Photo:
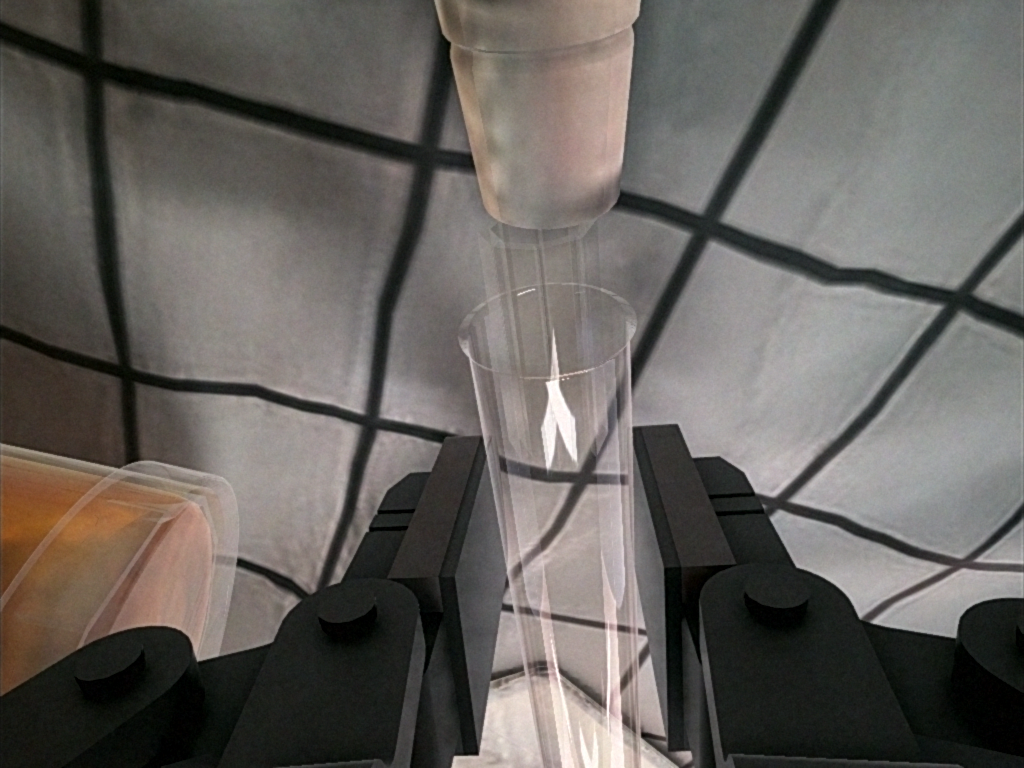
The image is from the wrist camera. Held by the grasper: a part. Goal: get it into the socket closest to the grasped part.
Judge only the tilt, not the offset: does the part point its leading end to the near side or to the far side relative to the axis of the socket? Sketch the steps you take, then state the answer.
Leading end at [536, 224]
50 mm back along its center line: [569, 544]
If it were straight, that would be at [560, 523]
The difference has a component of 23.1 px to the near side
At about 5.38 px/mm, that's 23.1 / 5.38 = 4.3 mm
Its rear end leans asin(4.3 / 50) = 5° that way, so its leading end points to the far side
So: Far side
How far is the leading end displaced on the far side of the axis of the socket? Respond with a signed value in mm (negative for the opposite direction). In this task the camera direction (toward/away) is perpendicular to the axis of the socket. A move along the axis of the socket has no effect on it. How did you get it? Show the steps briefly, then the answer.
Leading end at [536, 224], socket at [551, 198]
Gap along the axis ≈ 1.4 mm
Pushed straight in, it lands at [535, 212]
Its miss has a component of 13.1 px to the near side
Scale that way ≈ 4.22 px/mm
Offset = 13.1 / 4.22 = 3.1 mm
So: -3.1
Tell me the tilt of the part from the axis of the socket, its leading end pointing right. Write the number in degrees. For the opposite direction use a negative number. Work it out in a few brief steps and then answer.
Leading end at [536, 224]
50 mm back along its center line: [569, 544]
If it were straight, that would be at [560, 523]
The difference has a component of 7.1 px right
At about 6.73 px/mm, that's 7.1 / 6.73 = 1.1 mm
Its rear end leans asin(1.1 / 50) = 1° that way, so its leading end points left
So: -1
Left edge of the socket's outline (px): [490, 203]
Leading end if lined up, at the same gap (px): [551, 210]
